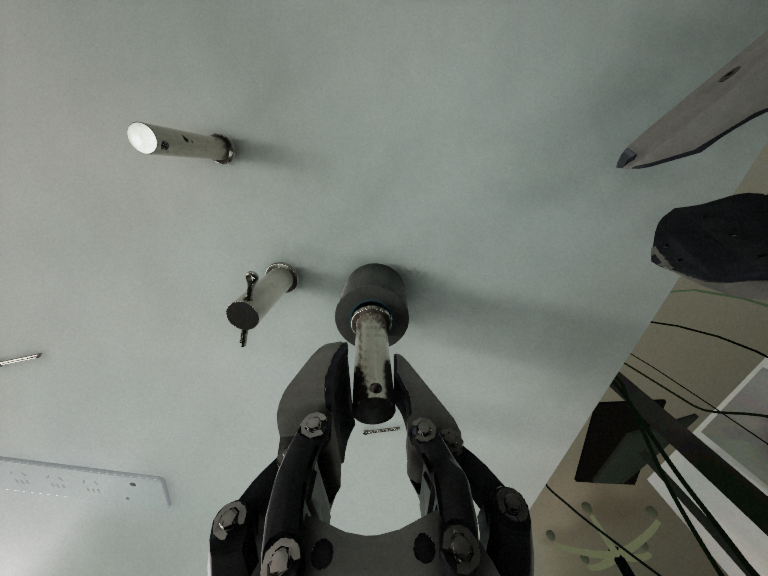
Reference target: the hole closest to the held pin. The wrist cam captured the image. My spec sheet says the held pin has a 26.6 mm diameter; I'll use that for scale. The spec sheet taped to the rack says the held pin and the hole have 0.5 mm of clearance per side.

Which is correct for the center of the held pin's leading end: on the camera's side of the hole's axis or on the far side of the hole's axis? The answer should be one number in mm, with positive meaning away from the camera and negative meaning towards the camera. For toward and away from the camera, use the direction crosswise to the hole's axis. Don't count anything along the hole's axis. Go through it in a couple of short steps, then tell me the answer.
Leading end at [371, 321], hole at [371, 319]
Gap along the axis ≈ 5.5 mm
Pushed straight in, it lands at [371, 317]
Its miss has a component of 2.3 px towards the camera
Scale that way ≈ 1.29 px/mm
Offset = 2.3 / 1.29 = 1.8 mm
Answer: -1.8
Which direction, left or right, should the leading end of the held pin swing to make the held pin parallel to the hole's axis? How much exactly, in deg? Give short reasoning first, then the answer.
Leading end at [371, 321]
50 mm back along its center line: [373, 384]
If it were straight, that would be at [364, 375]
The difference has a component of 9.8 px right
At about 2.06 px/mm, that's 9.8 / 2.06 = 4.8 mm
Its rear end leans asin(4.8 / 50) = 6° that way, so its leading end points left
Answer: Right, 6°
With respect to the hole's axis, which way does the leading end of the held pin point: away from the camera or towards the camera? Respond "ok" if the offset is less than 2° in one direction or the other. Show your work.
If it were straight, the held pin would be seen about 31° from end-on
It's seen about 38° from end-on
Its rear end leans 38 - 31 = 7° away from the camera, so its leading end points towards the camera
Answer: Towards
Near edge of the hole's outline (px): [374, 301]
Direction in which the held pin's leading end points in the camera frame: [-0.06, -0.51, 0.86]
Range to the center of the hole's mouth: 18.1 cm
